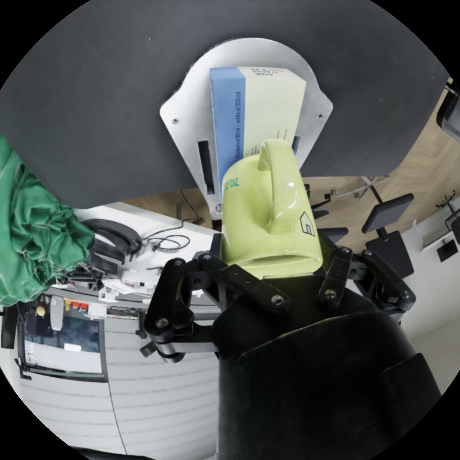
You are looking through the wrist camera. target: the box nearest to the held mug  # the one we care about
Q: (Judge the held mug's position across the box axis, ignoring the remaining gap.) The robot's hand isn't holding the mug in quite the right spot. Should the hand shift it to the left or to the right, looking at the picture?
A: It should shift it to the left.

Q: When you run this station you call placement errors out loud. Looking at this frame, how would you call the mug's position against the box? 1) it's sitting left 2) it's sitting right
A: 2

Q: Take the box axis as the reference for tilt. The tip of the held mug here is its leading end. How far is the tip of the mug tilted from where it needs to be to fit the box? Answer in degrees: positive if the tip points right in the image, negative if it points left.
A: +7°

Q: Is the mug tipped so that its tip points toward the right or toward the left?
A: Its tip points toward the right.

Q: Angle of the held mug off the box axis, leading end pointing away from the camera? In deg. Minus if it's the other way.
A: +3

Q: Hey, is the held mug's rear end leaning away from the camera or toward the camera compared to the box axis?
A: toward

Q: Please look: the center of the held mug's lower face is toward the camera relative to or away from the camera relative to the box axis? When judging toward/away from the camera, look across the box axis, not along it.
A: away
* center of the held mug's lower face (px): (262, 184)
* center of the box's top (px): (253, 174)
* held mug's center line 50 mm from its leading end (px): (267, 224)
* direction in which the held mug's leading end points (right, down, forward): [0.00, -0.87, 0.49]
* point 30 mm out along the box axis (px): (259, 196)
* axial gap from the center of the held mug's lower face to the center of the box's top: 8.0 mm
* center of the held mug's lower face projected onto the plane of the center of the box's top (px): (260, 179)
